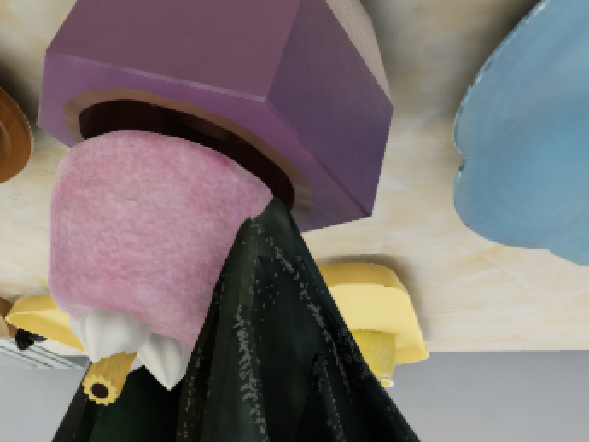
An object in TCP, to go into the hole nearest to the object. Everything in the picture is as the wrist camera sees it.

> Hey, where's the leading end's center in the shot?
[171, 192]
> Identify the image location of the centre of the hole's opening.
[183, 166]
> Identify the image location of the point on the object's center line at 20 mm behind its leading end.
[149, 269]
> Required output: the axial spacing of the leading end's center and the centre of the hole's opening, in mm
9
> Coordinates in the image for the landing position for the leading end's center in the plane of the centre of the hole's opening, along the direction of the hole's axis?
[183, 162]
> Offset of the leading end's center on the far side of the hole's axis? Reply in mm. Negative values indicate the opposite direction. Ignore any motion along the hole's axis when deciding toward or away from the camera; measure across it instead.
-3
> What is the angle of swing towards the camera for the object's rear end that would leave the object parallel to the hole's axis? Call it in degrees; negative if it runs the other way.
-9.0
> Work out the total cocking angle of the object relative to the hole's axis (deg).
10.7
